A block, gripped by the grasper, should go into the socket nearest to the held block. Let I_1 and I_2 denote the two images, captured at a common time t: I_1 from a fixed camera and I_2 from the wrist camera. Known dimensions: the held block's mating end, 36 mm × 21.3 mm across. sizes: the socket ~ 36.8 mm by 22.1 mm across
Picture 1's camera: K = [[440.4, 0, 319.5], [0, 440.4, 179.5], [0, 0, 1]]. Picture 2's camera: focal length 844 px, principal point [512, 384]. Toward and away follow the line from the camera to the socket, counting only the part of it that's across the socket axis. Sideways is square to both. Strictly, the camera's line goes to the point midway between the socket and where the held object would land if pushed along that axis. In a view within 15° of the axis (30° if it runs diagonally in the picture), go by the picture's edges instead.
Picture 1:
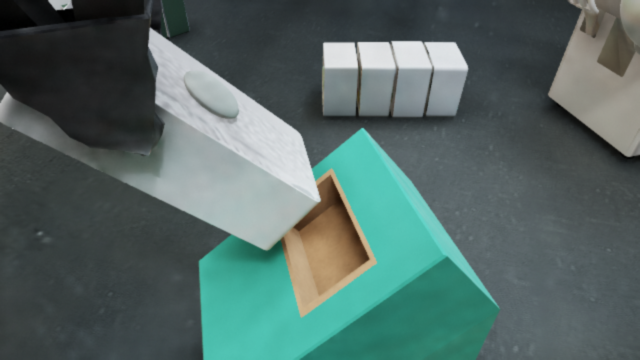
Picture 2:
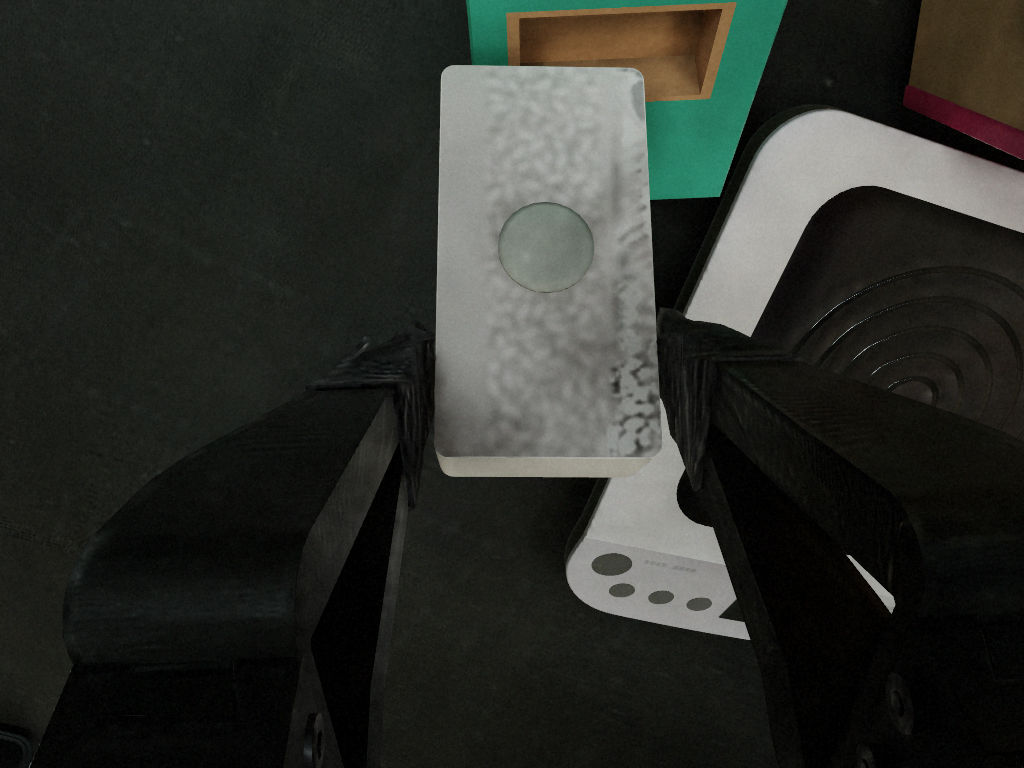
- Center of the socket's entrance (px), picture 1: [318, 235]
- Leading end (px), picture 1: [287, 189]
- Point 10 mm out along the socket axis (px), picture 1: [296, 218]
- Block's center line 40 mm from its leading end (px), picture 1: [168, 117]
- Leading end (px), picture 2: [539, 99]
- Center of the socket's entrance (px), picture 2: [615, 58]
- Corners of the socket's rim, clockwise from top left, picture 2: [519, 18], [722, 8], [700, 94], [520, 102]
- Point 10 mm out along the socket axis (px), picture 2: [619, 99]
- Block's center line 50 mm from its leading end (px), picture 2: [541, 353]
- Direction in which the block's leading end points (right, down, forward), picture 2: [0.00, -0.97, 0.25]
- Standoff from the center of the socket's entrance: 8.6 mm
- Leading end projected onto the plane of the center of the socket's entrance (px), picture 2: [537, 64]
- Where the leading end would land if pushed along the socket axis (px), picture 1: [304, 203]
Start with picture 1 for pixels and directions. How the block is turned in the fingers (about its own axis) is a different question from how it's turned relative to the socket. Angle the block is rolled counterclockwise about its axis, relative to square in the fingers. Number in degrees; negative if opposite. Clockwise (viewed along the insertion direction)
-1
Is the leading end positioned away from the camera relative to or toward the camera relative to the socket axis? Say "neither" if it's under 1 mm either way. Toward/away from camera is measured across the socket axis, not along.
Away
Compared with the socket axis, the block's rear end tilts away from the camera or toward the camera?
Away
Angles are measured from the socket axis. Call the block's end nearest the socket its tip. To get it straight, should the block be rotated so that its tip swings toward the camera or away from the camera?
Away from the camera
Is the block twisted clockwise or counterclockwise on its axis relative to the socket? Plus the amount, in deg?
Clockwise, 3°
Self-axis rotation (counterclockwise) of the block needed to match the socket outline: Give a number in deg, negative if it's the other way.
+3
